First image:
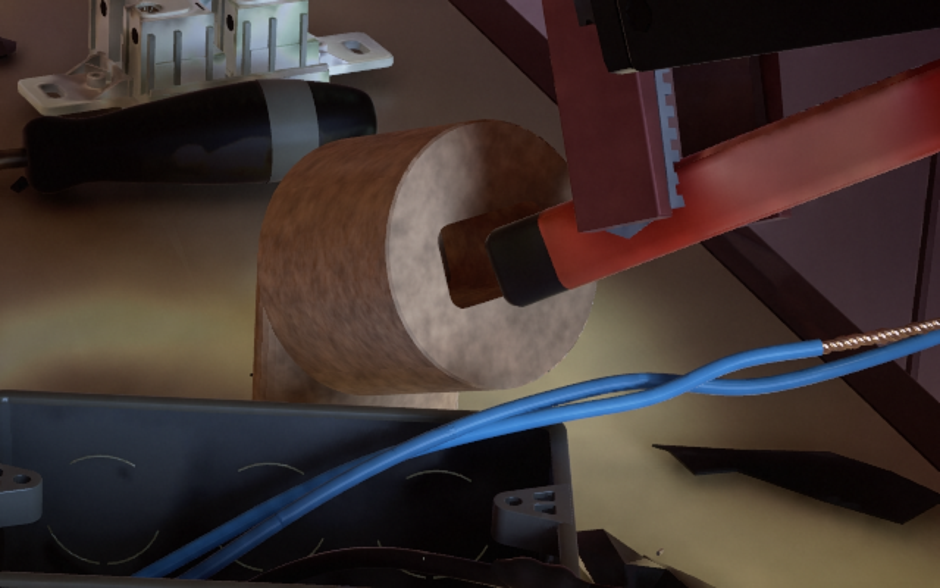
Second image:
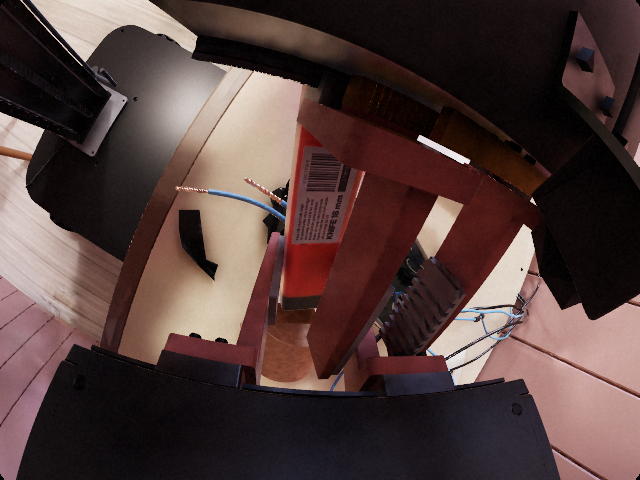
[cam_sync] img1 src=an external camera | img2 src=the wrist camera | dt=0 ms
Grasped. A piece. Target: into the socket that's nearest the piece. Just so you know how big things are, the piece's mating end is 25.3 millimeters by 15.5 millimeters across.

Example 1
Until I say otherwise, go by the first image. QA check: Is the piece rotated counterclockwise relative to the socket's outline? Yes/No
Yes

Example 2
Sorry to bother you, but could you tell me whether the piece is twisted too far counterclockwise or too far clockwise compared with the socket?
Counterclockwise

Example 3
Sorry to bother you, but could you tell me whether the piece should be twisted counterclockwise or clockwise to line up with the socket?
Clockwise

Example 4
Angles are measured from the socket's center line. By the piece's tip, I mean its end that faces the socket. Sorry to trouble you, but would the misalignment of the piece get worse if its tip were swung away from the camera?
No

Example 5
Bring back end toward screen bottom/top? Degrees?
Toward screen bottom, 12°

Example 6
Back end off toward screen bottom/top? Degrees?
Toward screen top, 12°

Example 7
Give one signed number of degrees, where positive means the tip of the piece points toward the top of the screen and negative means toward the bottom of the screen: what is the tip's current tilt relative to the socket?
-12

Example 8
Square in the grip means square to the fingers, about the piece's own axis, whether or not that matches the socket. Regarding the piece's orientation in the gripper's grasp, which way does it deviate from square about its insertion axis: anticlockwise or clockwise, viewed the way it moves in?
Anticlockwise

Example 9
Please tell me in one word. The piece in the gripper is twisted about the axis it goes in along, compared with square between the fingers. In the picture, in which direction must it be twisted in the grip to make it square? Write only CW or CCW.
CW

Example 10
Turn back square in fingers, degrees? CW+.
+13°

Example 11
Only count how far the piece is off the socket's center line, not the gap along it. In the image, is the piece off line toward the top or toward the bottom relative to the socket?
Toward the bottom
